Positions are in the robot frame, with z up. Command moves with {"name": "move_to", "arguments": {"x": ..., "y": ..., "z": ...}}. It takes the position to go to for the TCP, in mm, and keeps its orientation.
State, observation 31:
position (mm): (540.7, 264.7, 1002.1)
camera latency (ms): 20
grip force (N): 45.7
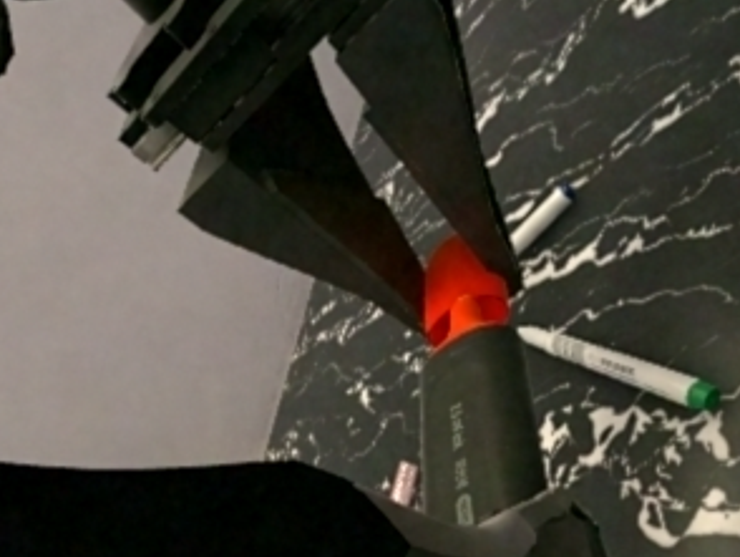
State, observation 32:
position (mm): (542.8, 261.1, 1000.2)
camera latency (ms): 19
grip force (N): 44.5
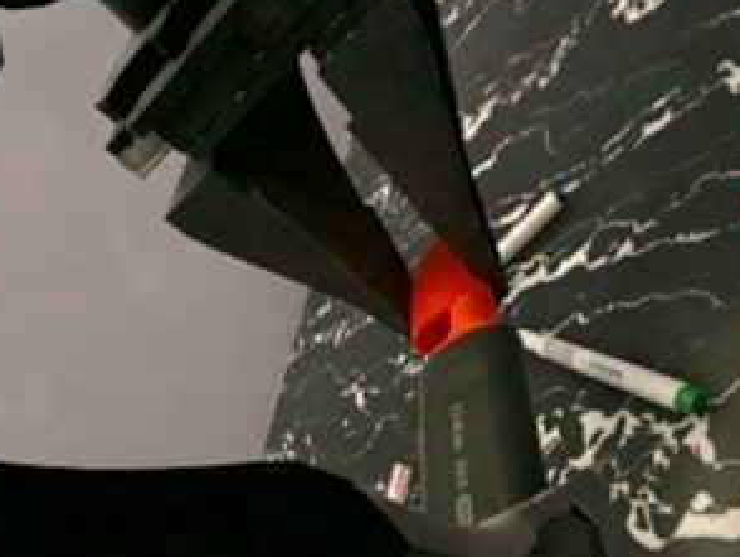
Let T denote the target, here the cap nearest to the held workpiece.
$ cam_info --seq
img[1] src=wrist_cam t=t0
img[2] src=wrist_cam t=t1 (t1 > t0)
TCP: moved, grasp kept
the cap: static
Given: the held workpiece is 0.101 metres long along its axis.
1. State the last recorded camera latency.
19 ms
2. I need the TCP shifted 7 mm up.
{"name": "move_to", "arguments": {"x": 542.8, "y": 261.1, "z": 1007.2}}
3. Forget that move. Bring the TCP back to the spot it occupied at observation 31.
{"name": "move_to", "arguments": {"x": 540.7, "y": 264.7, "z": 1002.1}}
